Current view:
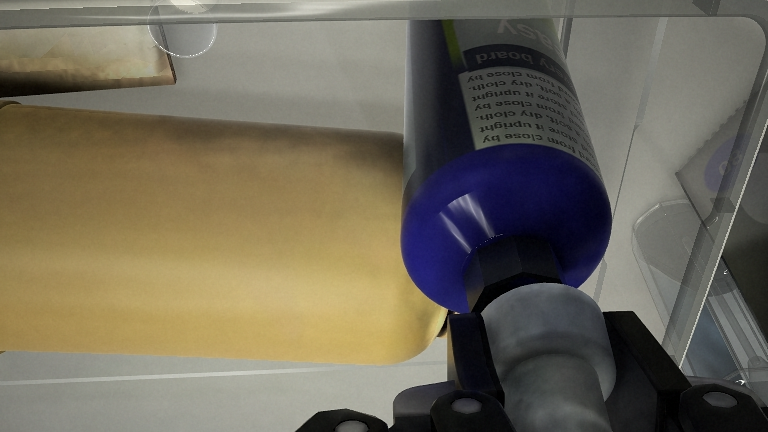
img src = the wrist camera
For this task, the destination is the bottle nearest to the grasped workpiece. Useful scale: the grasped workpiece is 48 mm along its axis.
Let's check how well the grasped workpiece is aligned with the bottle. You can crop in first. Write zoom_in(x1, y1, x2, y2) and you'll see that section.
zoom_in(360, 132, 660, 432)
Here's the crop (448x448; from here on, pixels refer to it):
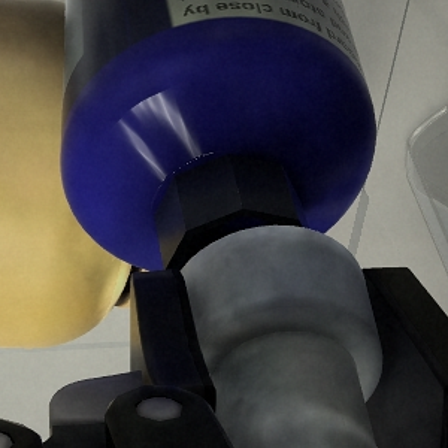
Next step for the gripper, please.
Tilt the grasped workpiece's rear end 5° away from the camera, pivoting on its leading end. Shift the grasped workpiece 2 mm left. Then guide it straight on.
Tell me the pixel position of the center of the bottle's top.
(241, 263)
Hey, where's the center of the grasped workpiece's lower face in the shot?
(265, 298)
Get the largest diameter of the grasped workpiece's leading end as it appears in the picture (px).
198 px
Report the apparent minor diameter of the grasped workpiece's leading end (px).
140 px
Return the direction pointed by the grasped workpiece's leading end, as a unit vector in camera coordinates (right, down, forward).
[-0.02, -0.57, 0.82]
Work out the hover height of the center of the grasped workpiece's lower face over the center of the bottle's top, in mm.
7 mm
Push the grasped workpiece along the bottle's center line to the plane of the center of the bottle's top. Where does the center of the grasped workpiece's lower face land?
(255, 261)
